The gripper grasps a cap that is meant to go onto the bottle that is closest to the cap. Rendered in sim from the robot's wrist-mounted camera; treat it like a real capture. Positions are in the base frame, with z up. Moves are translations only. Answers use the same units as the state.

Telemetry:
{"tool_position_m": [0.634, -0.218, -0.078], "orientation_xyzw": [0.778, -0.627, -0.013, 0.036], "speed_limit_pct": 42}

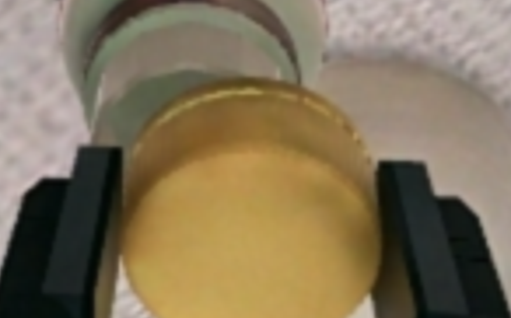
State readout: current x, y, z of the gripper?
[0.634, -0.218, -0.078]
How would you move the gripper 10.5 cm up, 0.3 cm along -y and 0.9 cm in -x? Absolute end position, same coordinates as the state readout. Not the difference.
[0.625, -0.221, 0.027]
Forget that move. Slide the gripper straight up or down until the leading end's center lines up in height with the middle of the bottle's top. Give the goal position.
[0.634, -0.218, -0.086]
